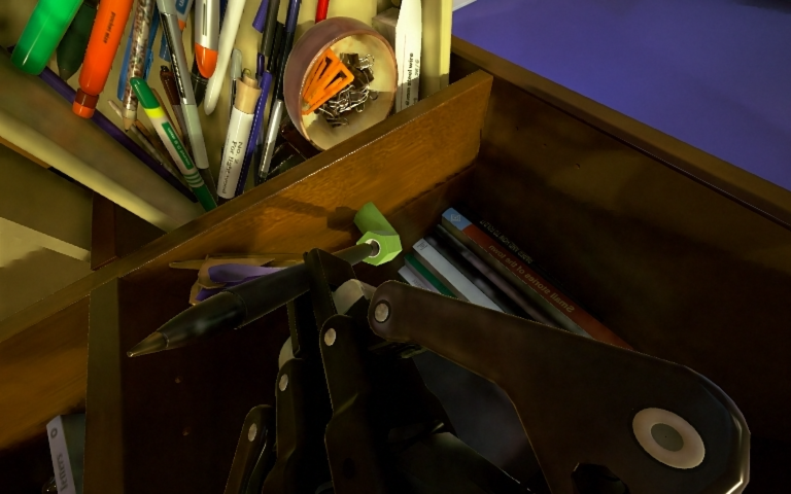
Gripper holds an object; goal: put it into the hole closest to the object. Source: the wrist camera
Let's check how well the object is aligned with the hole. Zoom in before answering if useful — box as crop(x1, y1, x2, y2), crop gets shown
crop(300, 200, 410, 310)
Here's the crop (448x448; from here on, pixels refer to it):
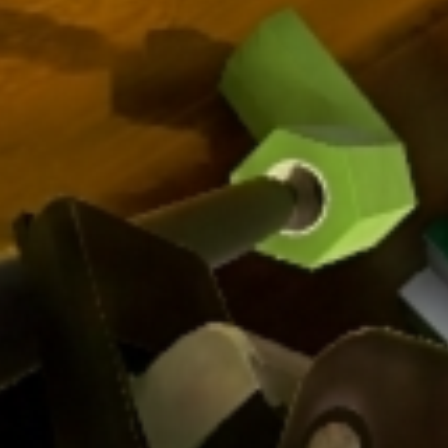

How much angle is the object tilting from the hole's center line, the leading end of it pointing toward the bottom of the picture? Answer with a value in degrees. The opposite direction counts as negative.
-4.8

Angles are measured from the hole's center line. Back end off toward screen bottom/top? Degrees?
Toward screen bottom, 4.8°

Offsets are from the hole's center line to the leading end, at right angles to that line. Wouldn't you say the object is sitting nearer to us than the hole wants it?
Yes

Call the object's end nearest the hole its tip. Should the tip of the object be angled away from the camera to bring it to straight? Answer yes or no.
no

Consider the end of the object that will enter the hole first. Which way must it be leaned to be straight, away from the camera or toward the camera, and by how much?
Toward the camera, 3.5°
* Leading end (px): x=283, y=196
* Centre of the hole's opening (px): x=292, y=198
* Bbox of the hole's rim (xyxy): [261, 164, 324, 231]
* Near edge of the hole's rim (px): x=324, y=192
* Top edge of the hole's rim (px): x=286, y=164
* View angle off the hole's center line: 22.5°
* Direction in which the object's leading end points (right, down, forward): [0.21, -0.13, 0.97]
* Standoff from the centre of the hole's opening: 0.008 m
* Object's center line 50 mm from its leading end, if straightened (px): x=140, y=221
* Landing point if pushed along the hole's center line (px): x=300, y=194
